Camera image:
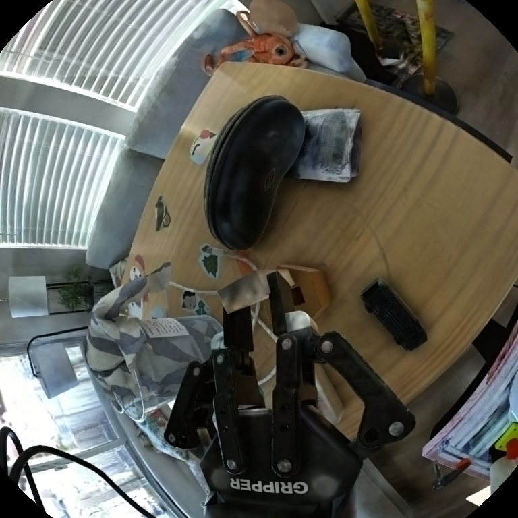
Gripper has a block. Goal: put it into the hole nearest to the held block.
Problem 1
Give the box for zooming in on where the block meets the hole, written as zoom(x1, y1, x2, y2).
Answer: zoom(170, 180, 340, 350)
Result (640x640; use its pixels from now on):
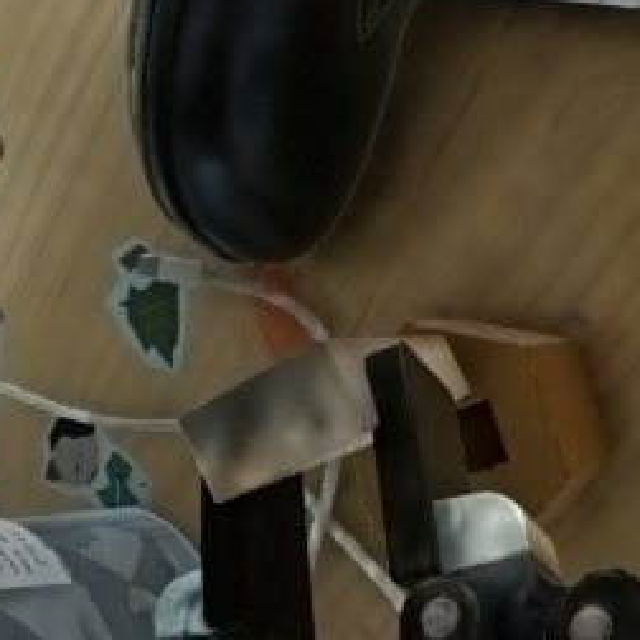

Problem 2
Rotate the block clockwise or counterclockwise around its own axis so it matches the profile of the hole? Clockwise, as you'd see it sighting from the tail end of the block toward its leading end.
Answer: clockwise

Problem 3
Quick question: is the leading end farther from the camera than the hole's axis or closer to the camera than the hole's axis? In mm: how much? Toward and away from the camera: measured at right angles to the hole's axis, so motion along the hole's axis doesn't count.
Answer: 2.6 mm farther

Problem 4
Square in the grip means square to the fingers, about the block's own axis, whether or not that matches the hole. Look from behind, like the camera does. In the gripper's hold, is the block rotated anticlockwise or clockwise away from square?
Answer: It's rotated anticlockwise by 8 degrees.

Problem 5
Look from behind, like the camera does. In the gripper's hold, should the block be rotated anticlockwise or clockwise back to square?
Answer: It should be rotated clockwise by 8 degrees.

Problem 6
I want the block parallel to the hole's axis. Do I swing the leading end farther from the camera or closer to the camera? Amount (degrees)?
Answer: 14° closer

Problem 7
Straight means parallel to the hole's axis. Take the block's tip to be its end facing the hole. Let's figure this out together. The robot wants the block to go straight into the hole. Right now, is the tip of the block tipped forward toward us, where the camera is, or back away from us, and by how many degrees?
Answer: Back away from us, 14 degrees.

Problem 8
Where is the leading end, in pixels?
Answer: (407, 390)

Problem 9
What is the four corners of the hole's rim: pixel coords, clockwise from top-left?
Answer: (385, 430), (487, 394), (509, 464), (405, 495)

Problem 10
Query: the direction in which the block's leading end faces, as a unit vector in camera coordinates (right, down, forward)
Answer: [0.35, 0.04, 0.94]

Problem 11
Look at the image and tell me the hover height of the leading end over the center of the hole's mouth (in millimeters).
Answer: 6.5

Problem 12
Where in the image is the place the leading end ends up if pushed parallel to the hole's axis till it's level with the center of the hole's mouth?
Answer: (420, 387)
